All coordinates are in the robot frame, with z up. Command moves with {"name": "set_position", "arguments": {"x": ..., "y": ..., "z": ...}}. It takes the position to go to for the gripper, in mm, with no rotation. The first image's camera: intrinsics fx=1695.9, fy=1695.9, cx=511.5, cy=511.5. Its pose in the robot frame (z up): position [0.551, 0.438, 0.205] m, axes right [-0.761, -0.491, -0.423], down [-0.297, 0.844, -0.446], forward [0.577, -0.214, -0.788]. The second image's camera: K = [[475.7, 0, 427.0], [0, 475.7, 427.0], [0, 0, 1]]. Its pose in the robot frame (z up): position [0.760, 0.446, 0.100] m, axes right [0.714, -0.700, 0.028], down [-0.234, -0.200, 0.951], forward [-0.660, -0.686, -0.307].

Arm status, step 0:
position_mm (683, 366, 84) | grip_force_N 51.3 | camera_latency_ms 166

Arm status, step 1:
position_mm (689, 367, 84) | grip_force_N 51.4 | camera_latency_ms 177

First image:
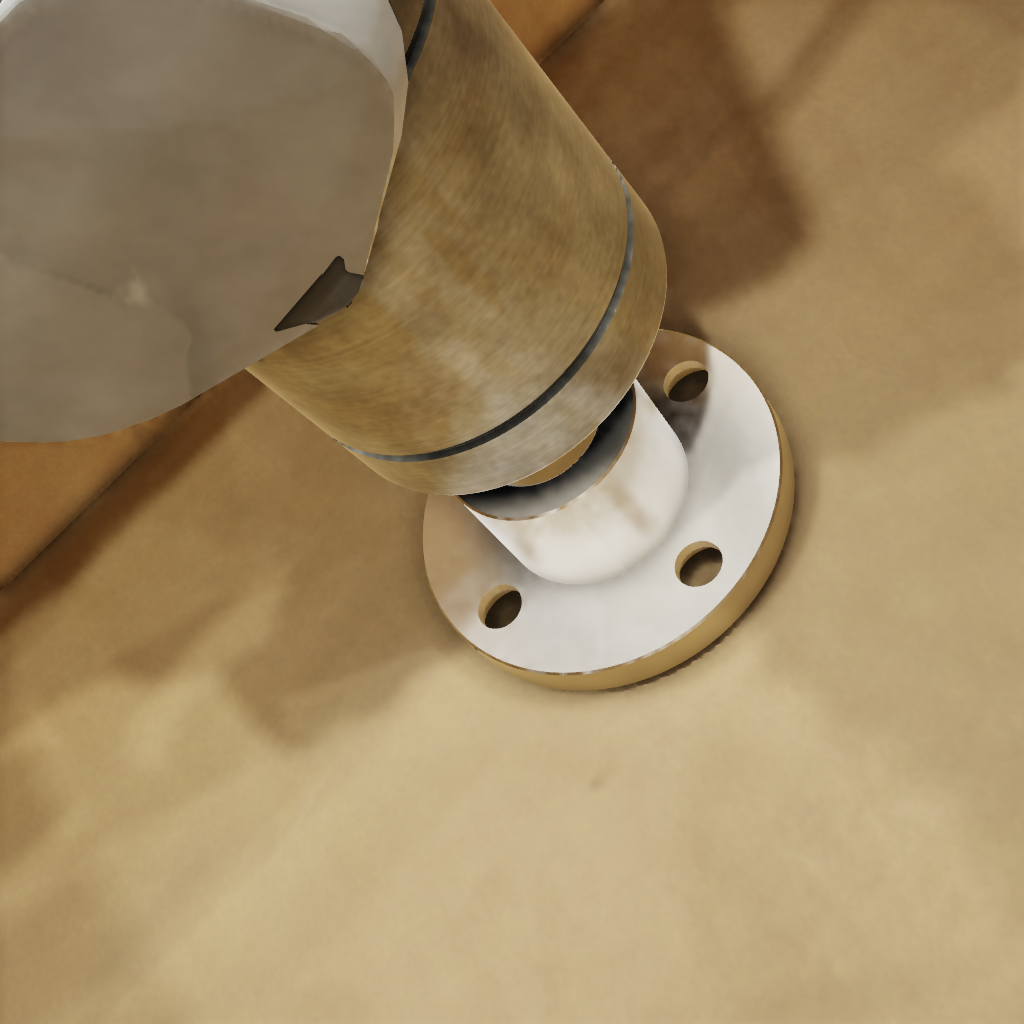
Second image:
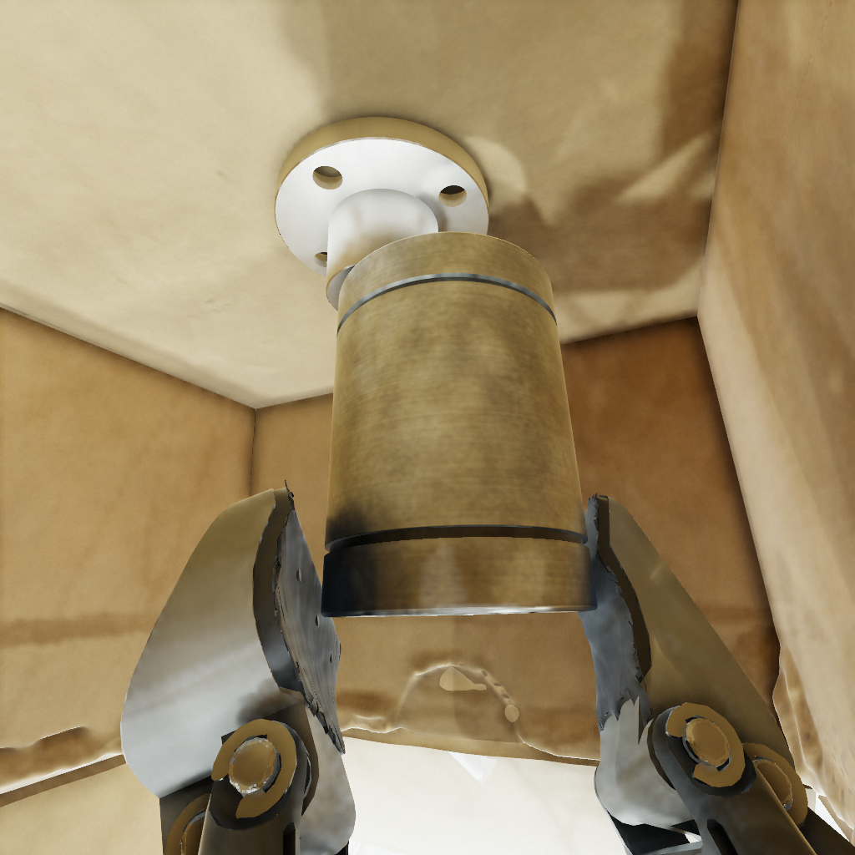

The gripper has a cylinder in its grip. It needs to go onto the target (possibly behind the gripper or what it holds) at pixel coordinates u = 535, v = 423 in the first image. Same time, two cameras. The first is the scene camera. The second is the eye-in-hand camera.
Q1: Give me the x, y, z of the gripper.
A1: (689, 367, 84)
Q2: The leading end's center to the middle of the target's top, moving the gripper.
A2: {"name": "set_position", "arguments": {"x": 678, "y": 377, "z": 80}}
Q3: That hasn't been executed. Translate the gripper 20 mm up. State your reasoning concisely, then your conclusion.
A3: Now at (689, 367, 84)
Move by (0, 0, 20)
x: 689 + 0 = 689
y: 367 + 0 = 367
z: 84 + 20 = 104
So: {"name": "set_position", "arguments": {"x": 689, "y": 367, "z": 104}}
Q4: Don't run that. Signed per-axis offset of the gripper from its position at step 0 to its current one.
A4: (6, 1, 0)
